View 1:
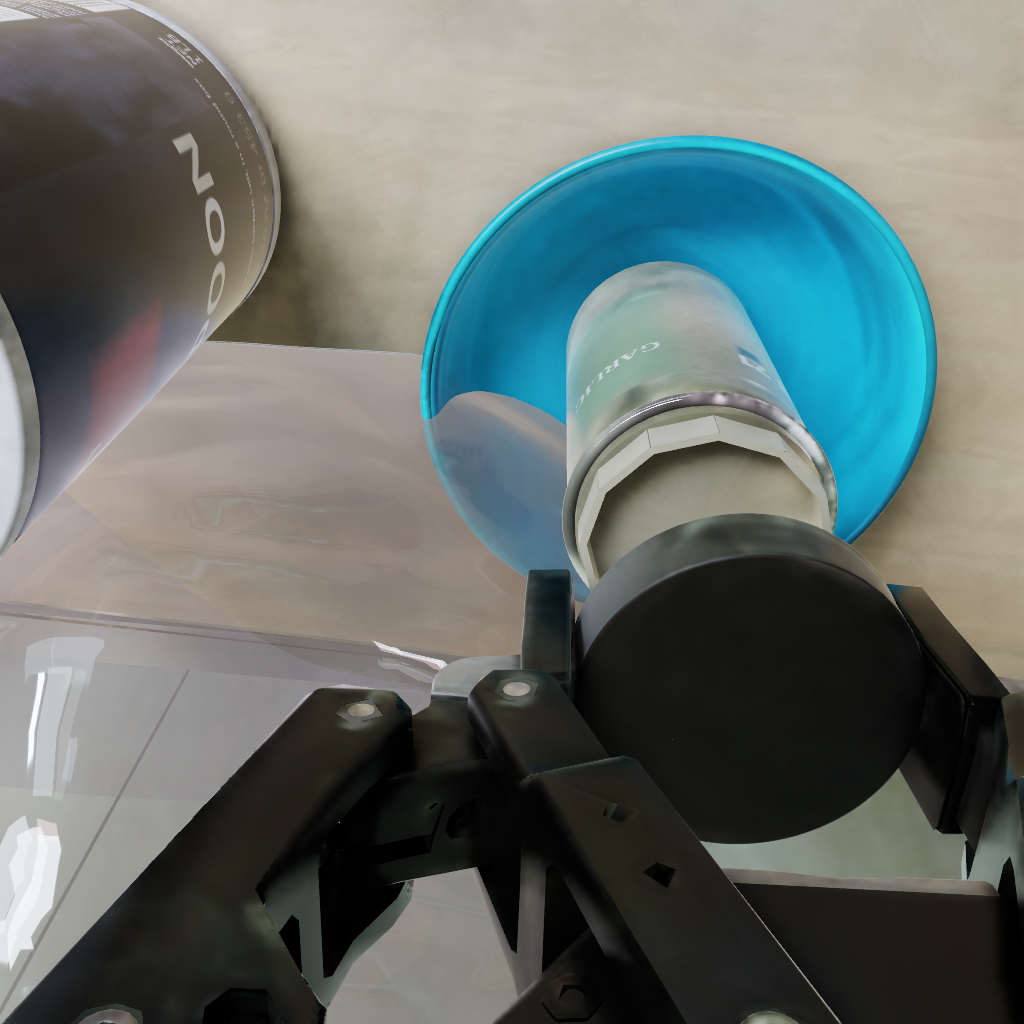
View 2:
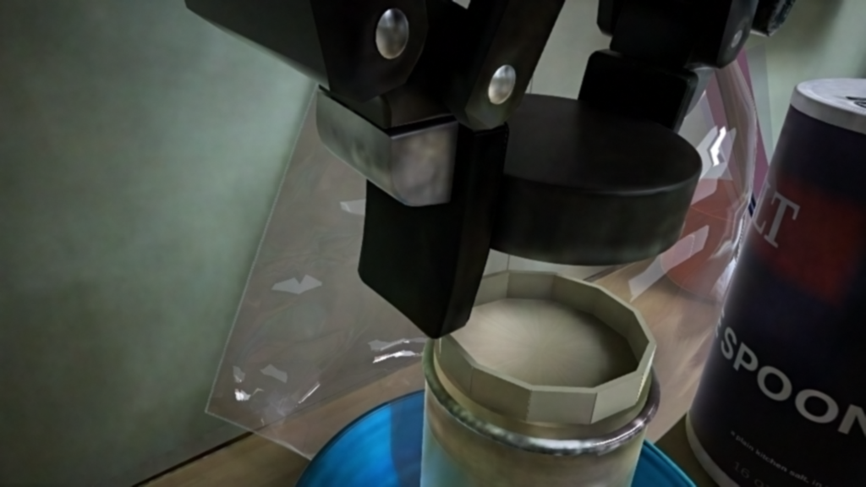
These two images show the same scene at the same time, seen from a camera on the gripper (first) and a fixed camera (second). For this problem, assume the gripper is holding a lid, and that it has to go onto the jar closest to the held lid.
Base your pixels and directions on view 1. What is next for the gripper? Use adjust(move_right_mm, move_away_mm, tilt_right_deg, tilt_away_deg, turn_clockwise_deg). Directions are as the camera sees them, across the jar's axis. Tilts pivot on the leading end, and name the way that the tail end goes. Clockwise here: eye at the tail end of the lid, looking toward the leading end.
adjust(0.0, -3.9, -2, 4, 0)
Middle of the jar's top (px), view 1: (705, 549)
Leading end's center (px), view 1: (733, 661)
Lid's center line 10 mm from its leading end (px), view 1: (744, 700)
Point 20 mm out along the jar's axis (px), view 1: (721, 614)
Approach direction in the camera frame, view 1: [0.04, -0.48, 0.88]
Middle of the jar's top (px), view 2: (544, 321)
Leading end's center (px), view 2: (543, 195)
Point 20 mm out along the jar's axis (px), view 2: (558, 234)
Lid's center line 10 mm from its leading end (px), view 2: (554, 144)
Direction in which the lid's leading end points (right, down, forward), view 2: [-0.09, 0.86, 0.50]
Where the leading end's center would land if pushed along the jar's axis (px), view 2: (526, 315)
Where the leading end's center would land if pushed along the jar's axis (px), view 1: (710, 567)
